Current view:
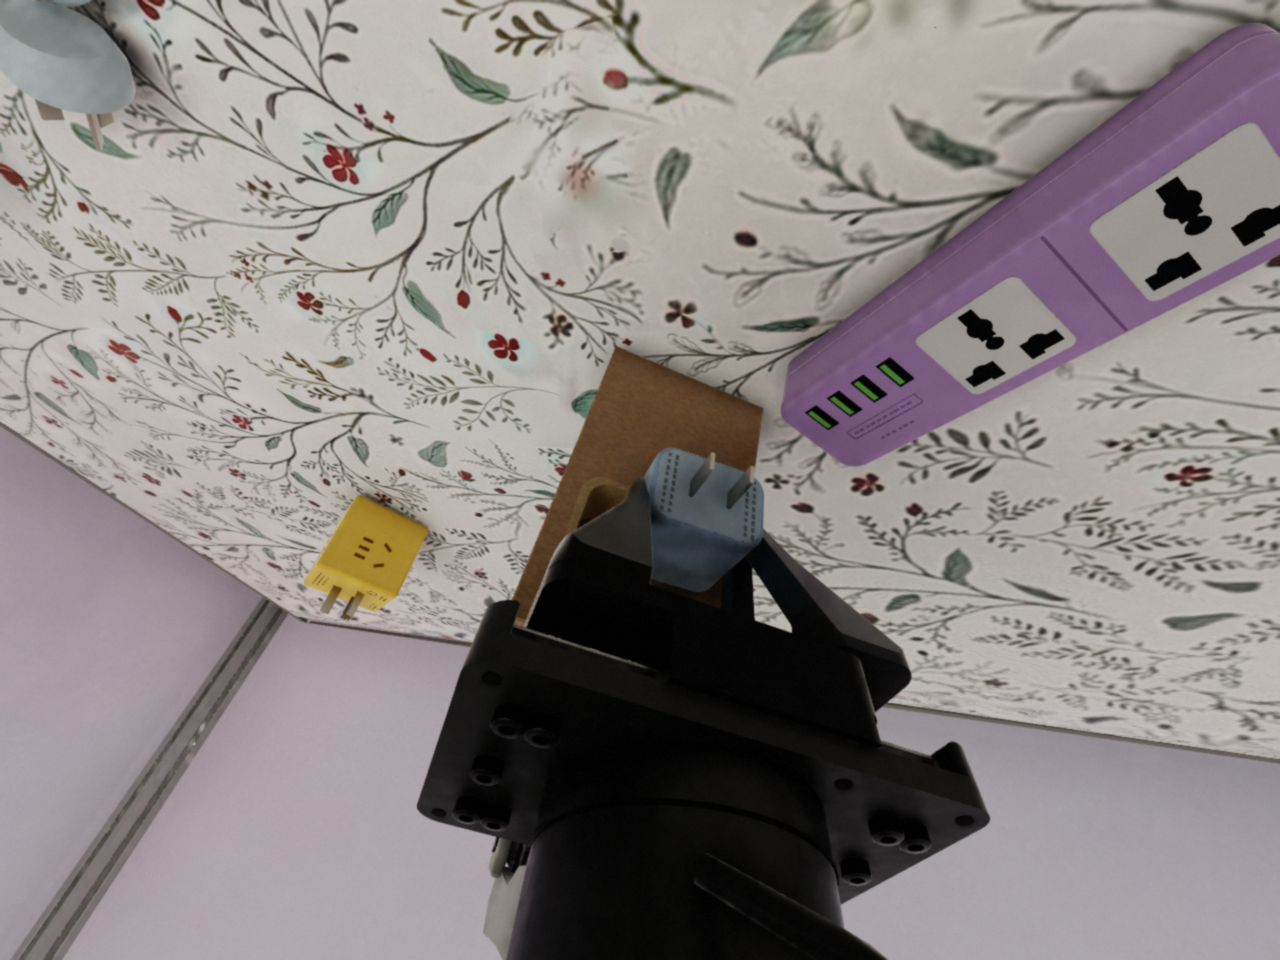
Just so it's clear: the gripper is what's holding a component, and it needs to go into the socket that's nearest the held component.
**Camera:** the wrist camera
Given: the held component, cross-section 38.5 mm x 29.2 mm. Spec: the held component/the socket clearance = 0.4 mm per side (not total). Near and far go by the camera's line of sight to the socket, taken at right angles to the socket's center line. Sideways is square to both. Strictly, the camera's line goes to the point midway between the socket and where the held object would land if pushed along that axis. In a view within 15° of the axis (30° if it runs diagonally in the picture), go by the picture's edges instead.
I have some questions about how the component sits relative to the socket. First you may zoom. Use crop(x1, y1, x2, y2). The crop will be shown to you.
crop(500, 410, 790, 700)
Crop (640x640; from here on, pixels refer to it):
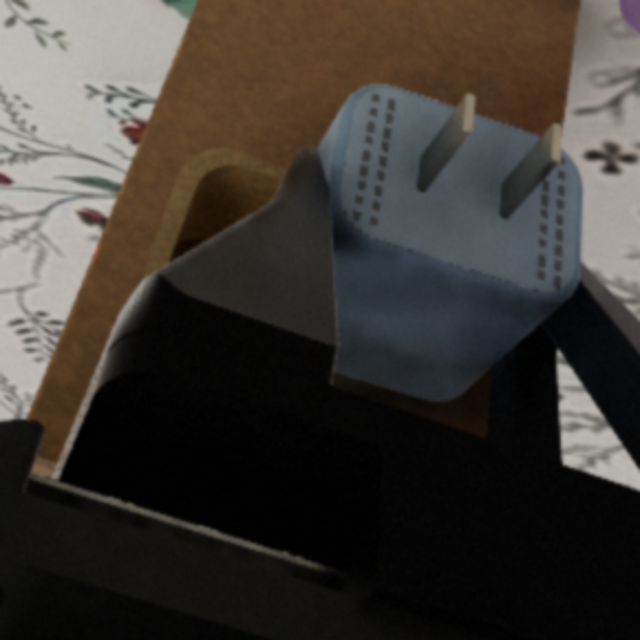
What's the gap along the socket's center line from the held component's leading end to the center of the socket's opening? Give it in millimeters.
0.4 mm
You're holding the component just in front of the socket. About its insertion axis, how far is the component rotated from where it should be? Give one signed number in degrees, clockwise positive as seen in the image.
-5°
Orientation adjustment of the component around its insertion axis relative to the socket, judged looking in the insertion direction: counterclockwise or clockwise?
clockwise
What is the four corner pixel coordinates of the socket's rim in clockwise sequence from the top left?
[208, 152], [416, 233], [383, 382], [156, 297]
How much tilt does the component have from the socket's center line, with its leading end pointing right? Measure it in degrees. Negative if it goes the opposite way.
0
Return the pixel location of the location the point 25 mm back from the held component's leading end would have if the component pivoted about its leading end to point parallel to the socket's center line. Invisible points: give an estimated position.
[424, 234]
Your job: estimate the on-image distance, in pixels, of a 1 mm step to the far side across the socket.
5.0
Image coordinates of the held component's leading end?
[367, 304]
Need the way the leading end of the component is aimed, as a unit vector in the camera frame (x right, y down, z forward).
[-0.31, 0.53, 0.79]
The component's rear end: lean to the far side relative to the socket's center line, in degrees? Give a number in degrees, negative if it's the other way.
1
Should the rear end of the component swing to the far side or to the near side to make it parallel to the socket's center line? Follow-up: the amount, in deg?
near side, 1°
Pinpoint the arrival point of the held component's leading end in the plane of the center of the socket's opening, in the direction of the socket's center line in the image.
[366, 305]
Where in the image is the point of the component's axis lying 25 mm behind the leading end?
[425, 233]
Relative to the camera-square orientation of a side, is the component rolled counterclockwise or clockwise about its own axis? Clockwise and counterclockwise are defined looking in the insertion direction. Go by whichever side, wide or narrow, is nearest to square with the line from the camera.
counterclockwise
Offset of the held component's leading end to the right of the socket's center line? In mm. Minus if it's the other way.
14.1
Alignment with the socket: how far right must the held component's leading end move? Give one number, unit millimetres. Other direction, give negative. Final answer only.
-14.1
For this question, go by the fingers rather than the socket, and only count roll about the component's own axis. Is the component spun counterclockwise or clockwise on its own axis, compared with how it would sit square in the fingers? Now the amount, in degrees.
counterclockwise, 2°
